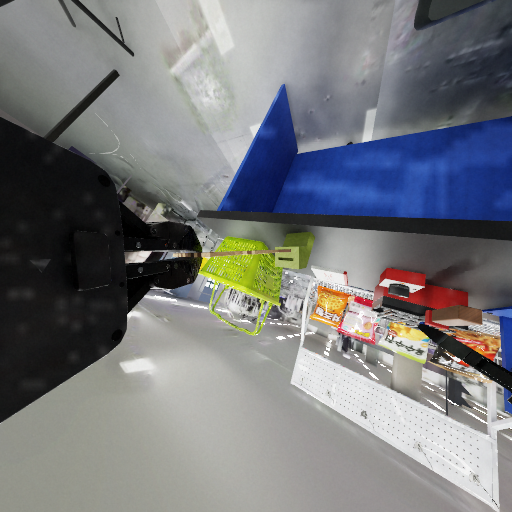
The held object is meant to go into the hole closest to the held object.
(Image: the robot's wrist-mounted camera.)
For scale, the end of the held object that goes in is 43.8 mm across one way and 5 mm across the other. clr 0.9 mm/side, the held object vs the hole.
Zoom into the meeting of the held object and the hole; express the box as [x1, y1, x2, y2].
[200, 190, 320, 310]
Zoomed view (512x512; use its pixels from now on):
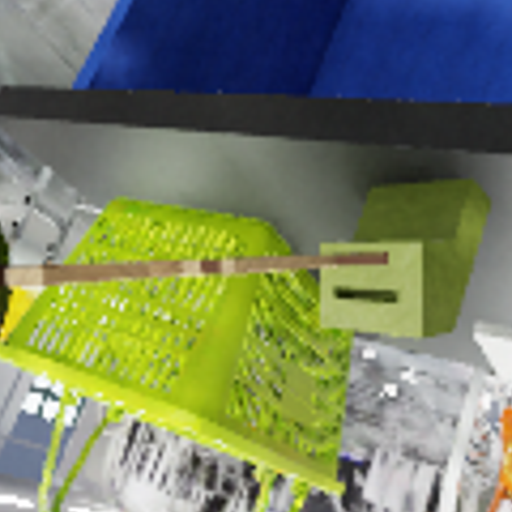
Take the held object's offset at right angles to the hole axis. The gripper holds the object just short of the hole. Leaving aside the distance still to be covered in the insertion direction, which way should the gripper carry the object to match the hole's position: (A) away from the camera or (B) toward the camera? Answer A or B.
A
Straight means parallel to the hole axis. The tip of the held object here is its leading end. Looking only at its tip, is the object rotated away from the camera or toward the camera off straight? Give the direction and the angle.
Away from the camera, 2°
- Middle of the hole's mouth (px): [364, 294]
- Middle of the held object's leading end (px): [332, 258]
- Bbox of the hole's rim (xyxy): [334, 287, 398, 303]
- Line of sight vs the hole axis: 38 degrees
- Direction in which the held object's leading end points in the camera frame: [0.73, -0.05, 0.68]
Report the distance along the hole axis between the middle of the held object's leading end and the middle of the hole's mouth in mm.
Hard to tell from this far: roughly 17 to 55 mm. A closer look would help.
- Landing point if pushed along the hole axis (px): [376, 256]
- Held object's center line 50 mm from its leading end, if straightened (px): [261, 262]
